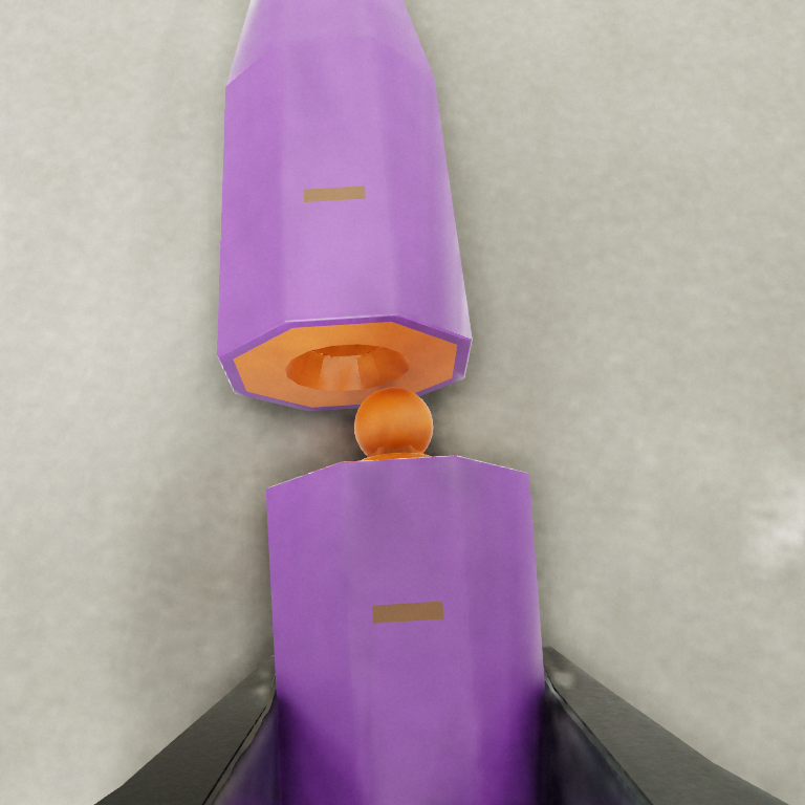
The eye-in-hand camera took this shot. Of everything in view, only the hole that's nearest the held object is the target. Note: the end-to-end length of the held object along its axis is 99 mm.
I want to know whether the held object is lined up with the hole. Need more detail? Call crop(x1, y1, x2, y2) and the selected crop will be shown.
crop(210, 280, 580, 650)
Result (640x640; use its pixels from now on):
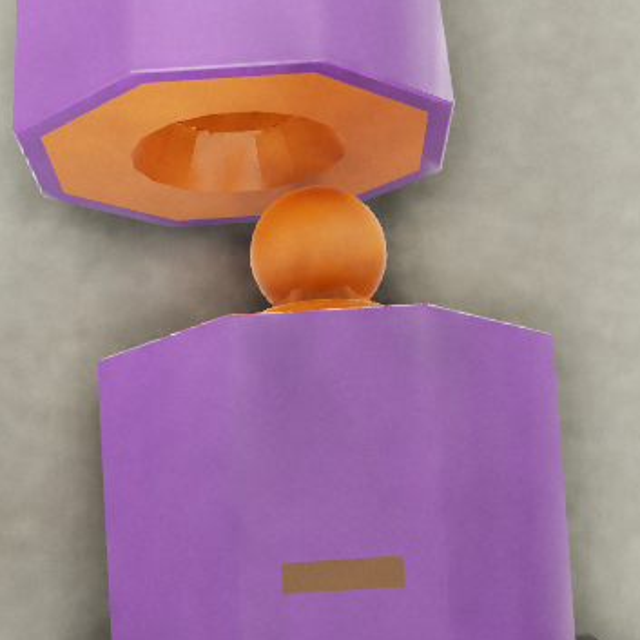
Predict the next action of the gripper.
Move the held object 6 mm left and 2 mm closer to the camera. Then guide it straight in.
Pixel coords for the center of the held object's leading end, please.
(314, 190)
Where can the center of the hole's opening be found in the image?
(239, 152)
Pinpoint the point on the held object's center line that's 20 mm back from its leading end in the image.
(329, 431)
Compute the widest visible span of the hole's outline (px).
205
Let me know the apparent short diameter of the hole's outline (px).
73
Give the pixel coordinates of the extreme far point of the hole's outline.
(243, 187)
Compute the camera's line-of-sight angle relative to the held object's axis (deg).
69.7
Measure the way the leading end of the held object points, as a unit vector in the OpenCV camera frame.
[-0.06, -0.94, 0.33]
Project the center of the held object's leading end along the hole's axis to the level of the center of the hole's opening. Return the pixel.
(312, 157)
